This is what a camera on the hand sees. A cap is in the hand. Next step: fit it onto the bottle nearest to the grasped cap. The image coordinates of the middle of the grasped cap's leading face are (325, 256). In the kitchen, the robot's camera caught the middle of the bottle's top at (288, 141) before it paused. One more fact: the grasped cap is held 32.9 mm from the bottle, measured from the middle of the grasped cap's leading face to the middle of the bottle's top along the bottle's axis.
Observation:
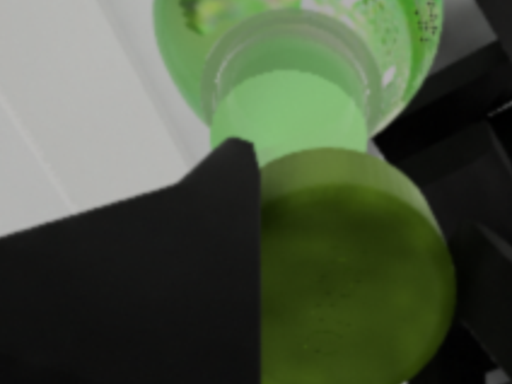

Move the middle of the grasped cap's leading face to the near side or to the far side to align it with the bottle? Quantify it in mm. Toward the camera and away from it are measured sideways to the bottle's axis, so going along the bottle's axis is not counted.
far side, 2 mm
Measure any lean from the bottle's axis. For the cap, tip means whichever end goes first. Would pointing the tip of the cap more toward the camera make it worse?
No
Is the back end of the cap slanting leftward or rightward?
It slants rightward.
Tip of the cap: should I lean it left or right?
Right.
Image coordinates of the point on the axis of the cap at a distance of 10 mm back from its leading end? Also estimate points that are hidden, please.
(332, 291)
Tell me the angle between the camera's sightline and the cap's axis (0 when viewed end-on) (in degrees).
25.7 degrees
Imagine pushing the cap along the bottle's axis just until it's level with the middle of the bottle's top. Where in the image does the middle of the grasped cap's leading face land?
(327, 131)
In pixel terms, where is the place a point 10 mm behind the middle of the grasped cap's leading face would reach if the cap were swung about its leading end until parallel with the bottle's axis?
(324, 306)
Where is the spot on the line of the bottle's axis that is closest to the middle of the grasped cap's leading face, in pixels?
(277, 267)
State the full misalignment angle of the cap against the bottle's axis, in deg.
13.8 degrees
